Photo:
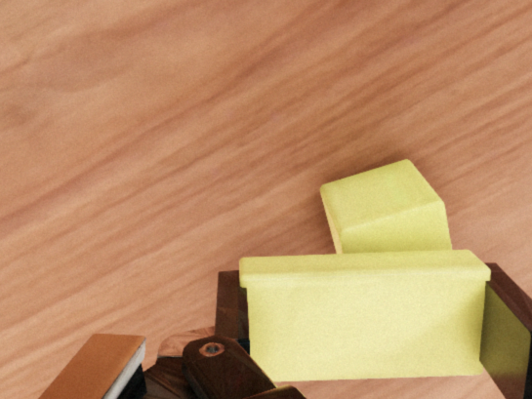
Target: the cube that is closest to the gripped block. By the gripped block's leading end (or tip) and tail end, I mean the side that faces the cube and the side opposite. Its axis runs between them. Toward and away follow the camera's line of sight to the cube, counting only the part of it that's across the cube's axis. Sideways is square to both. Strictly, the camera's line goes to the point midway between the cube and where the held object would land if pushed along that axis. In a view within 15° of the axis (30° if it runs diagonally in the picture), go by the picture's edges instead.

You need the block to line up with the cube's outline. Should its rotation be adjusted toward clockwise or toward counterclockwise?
It should be adjusted toward counterclockwise.
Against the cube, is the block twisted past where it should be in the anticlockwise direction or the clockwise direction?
clockwise
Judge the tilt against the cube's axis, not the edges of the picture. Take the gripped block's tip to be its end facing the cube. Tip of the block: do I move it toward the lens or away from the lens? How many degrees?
Toward the lens, 11°
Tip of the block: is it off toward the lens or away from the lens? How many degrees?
Away from the lens, 11°
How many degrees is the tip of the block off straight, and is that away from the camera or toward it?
11°, away from the camera
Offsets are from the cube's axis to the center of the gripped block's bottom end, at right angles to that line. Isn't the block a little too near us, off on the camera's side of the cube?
No
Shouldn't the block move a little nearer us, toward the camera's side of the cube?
Yes
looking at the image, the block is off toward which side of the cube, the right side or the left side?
the left side
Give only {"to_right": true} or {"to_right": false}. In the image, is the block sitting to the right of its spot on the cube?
{"to_right": false}
